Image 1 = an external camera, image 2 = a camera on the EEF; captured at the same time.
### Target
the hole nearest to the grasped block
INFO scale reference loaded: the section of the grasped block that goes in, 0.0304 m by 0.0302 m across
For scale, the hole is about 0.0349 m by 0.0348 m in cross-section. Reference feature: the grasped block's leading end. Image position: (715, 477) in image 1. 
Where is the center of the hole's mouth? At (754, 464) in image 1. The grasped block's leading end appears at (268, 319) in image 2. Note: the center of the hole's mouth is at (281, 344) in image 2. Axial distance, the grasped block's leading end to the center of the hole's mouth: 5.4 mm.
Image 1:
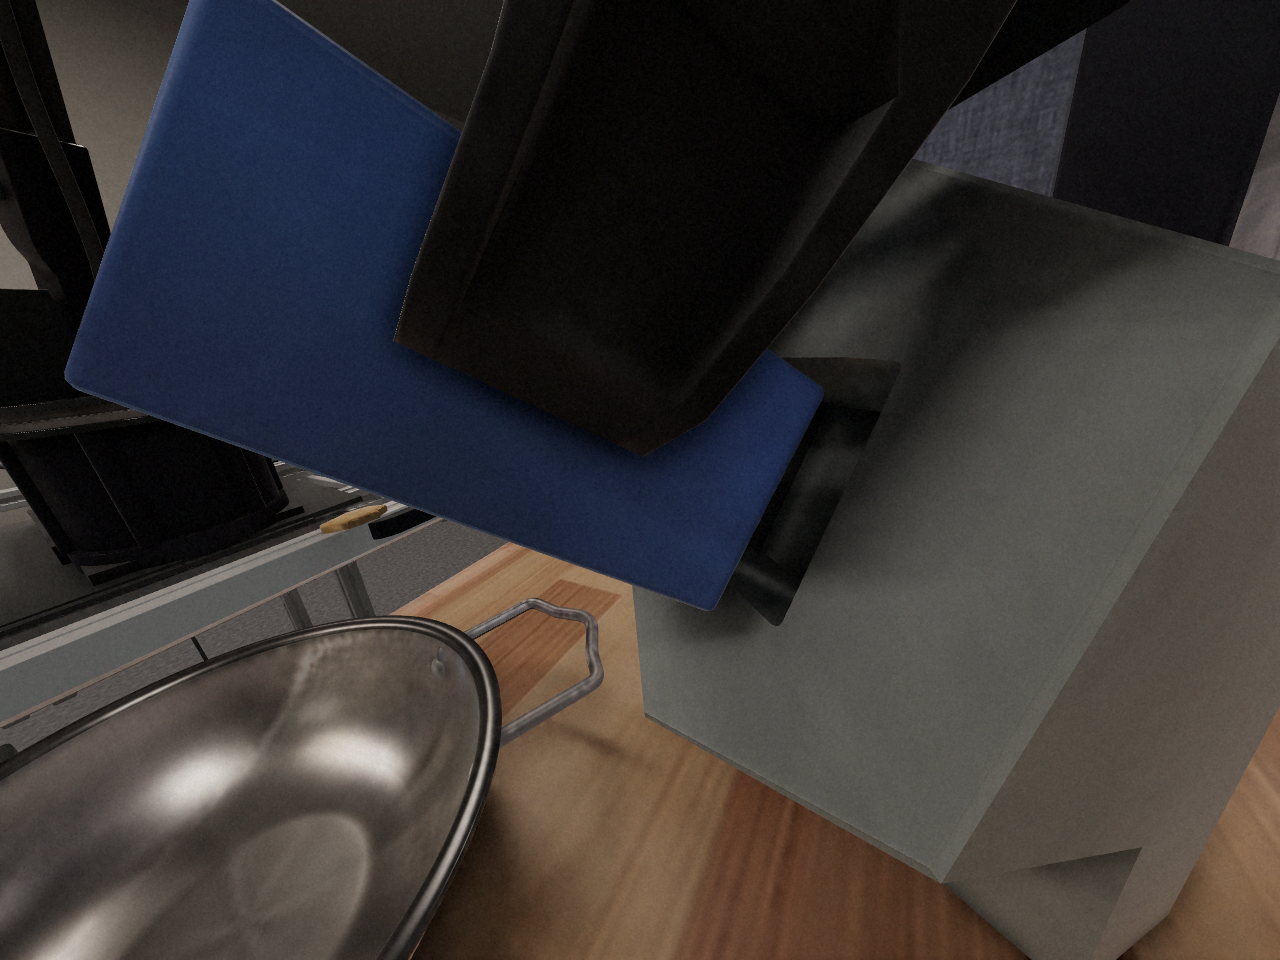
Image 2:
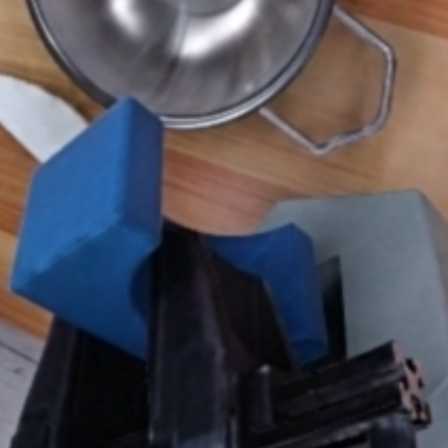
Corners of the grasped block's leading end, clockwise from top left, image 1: (715, 385), (837, 391), (716, 617), (641, 530)
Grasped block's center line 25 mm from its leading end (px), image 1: (564, 401)
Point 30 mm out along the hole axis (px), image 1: (572, 393)
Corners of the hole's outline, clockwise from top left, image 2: (228, 310), (339, 253), (350, 386), (220, 432)
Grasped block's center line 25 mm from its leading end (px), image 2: (197, 272)
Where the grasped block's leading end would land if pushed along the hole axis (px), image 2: (282, 329)
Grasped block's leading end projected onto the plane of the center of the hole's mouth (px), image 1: (743, 487)
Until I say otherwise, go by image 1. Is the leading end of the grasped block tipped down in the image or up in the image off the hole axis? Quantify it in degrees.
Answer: 6° down
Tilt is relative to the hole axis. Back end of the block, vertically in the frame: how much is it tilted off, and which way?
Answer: 6°, up
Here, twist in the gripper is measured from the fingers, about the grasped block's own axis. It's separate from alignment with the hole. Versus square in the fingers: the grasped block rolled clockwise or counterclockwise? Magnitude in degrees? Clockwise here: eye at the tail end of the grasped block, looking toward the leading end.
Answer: 1° counterclockwise
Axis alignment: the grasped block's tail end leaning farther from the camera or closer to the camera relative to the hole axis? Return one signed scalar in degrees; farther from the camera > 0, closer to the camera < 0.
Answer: +3
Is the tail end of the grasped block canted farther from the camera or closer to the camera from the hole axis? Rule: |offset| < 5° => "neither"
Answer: neither
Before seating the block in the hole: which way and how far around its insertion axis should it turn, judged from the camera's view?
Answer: clockwise 2°
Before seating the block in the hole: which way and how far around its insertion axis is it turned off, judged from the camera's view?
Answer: counterclockwise 2°
